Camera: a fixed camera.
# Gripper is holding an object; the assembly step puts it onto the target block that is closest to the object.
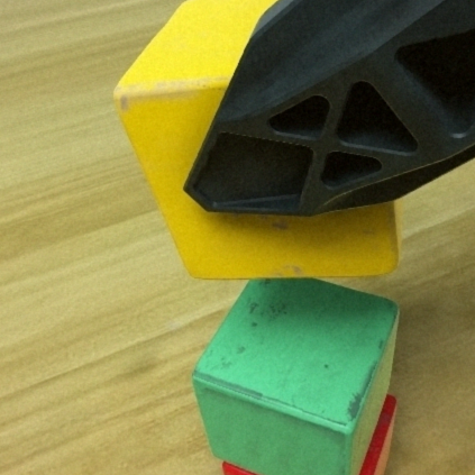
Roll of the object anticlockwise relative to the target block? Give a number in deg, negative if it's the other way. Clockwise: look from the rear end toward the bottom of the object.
13
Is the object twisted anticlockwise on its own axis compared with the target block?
Yes
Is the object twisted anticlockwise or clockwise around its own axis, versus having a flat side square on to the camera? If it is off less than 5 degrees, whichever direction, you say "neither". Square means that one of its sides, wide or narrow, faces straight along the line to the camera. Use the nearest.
Clockwise
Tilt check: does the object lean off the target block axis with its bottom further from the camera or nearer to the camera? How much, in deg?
Nearer, 3 degrees
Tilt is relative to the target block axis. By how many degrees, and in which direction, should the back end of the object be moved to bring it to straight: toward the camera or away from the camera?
3°, toward the camera
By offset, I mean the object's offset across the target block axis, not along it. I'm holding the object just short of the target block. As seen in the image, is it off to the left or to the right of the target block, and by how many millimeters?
To the right, 2.3 mm
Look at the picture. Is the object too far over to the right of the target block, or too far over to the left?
right
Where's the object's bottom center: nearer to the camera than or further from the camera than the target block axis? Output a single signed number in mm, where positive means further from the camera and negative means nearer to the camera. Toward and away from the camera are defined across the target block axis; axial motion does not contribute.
4.5
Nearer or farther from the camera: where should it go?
nearer
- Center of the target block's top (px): (299, 335)
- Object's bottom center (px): (304, 213)
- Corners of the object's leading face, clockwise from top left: (235, 165), (406, 152), (400, 280), (187, 284)
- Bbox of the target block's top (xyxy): [186, 260, 402, 434]
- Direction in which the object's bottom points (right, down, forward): [0.21, 0.73, 0.65]
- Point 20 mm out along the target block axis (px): (296, 278)
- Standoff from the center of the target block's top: 34.6 mm
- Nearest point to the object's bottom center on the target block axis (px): (293, 228)
